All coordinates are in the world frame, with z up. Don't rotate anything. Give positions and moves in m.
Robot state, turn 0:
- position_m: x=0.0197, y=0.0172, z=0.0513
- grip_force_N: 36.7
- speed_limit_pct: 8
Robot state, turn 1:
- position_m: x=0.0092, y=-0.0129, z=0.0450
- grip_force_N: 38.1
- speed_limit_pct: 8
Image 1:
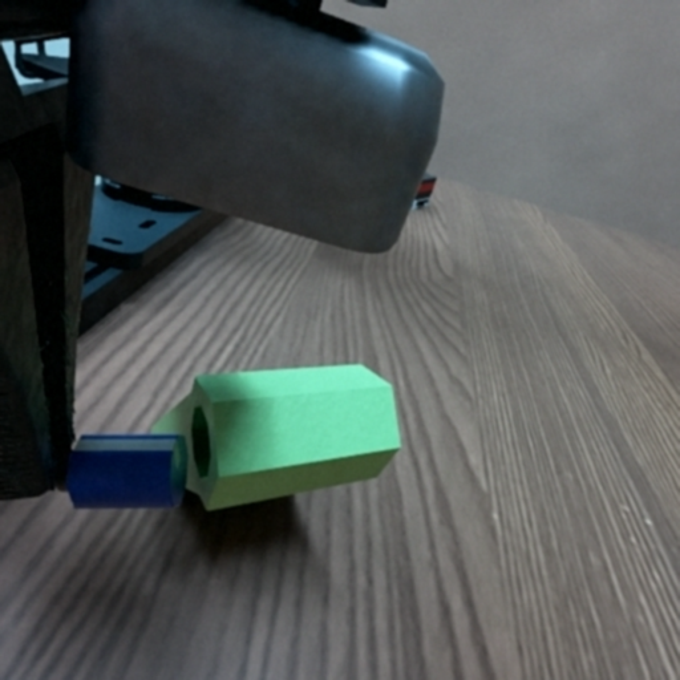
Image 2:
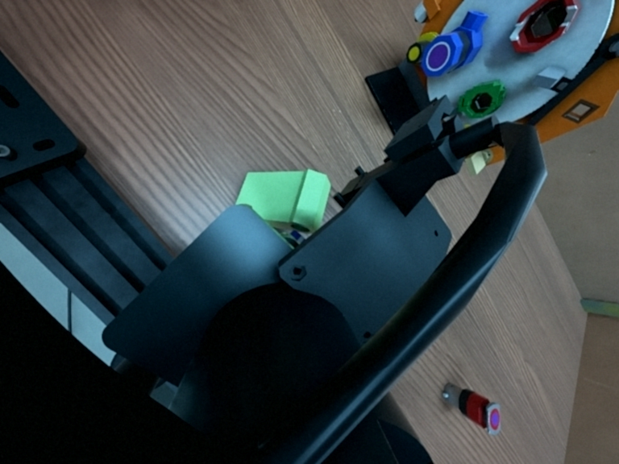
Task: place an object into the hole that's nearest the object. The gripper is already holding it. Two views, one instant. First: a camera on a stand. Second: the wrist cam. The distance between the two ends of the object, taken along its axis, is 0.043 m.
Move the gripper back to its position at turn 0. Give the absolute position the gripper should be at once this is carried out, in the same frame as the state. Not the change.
x=0.0197, y=0.0172, z=0.0513
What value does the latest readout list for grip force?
38.1 N
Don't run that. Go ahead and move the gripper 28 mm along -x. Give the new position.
x=-0.0188, y=-0.0129, z=0.0450
